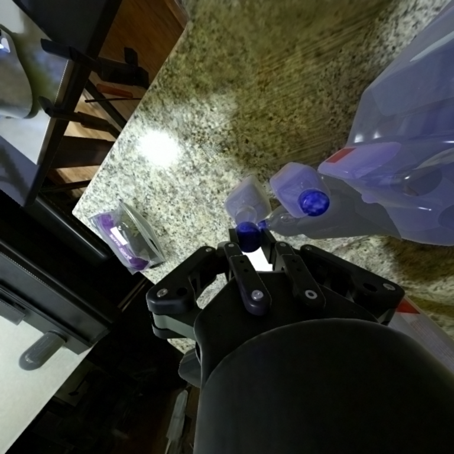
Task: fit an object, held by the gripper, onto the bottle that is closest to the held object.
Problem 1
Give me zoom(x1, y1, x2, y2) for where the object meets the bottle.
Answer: zoom(210, 170, 310, 270)
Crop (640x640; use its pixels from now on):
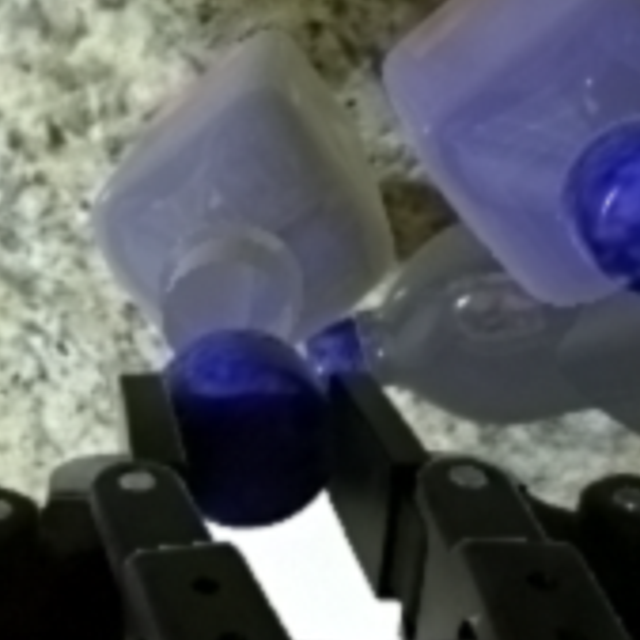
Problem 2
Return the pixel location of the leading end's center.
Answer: [234, 407]
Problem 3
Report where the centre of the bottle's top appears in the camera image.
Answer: [225, 321]
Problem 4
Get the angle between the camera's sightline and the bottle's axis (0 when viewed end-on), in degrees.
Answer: 22.6°
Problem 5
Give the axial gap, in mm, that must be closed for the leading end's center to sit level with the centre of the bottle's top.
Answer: 27 mm
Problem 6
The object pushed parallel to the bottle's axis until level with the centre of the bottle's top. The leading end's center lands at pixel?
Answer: [240, 347]
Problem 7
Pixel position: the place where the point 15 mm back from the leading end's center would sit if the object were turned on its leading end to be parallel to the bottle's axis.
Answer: [230, 449]
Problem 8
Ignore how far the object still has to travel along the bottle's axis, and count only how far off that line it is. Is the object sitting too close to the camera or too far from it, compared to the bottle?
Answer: Too far
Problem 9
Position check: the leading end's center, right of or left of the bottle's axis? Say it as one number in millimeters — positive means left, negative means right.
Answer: -4
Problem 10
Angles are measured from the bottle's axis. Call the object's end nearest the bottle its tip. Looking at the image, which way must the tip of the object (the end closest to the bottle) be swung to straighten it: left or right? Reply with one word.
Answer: right
